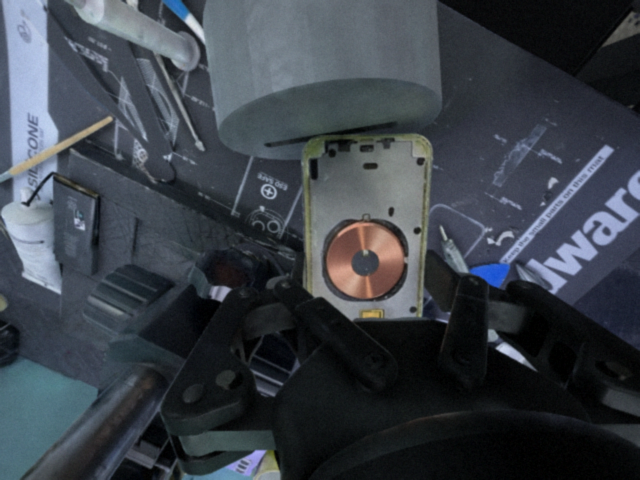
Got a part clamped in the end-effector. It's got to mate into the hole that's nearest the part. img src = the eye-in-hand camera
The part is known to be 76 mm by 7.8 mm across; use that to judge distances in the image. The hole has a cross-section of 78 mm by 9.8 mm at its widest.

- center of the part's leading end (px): [367, 134]
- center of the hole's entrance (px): [328, 135]
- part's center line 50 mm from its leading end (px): [365, 221]
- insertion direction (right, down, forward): [-0.11, -0.99, -0.10]
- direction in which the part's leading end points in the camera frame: [-0.02, -0.98, -0.20]
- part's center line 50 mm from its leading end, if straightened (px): [374, 221]
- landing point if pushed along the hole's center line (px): [366, 129]

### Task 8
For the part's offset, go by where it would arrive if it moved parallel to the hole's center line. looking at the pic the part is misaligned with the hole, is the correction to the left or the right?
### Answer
to the left

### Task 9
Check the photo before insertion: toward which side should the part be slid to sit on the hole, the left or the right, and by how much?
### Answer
The left, 22.2 mm

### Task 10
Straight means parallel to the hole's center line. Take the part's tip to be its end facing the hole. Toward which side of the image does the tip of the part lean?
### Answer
Right

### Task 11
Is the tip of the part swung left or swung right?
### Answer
It's swung right.

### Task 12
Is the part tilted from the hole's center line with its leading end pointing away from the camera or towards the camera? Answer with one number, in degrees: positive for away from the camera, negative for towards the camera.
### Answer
-5

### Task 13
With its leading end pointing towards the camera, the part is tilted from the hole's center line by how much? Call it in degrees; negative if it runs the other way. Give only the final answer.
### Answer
+5

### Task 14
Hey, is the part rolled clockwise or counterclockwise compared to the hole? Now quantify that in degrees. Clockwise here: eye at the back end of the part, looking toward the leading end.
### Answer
clockwise, 9°

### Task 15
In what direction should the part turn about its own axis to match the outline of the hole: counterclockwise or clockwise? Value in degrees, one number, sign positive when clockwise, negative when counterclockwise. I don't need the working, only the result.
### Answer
-9
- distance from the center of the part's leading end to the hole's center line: 22.2 mm
